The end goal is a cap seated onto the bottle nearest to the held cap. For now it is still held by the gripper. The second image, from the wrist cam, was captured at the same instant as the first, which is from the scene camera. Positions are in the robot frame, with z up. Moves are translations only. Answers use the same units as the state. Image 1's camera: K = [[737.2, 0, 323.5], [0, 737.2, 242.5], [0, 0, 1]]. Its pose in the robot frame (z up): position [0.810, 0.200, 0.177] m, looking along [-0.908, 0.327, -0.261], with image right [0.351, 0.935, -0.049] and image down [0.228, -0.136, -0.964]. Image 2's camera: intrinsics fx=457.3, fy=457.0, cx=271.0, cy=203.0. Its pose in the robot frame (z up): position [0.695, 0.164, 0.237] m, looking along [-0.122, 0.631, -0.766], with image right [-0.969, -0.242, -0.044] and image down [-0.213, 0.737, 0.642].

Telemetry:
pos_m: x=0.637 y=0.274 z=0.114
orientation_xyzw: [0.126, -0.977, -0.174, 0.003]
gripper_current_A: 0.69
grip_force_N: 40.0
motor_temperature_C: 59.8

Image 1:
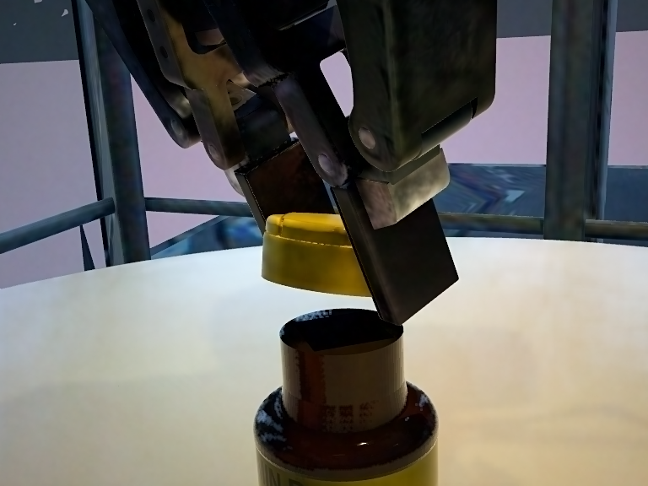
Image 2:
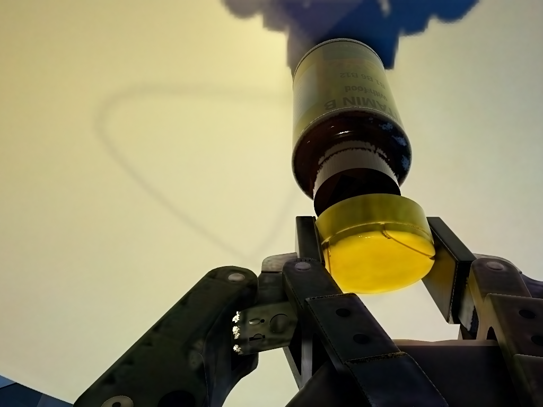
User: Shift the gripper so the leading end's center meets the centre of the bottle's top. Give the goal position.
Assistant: x=0.640 y=0.273 z=0.102
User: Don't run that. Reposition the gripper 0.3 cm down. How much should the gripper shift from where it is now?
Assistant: x=0.000 y=0.000 z=-0.003
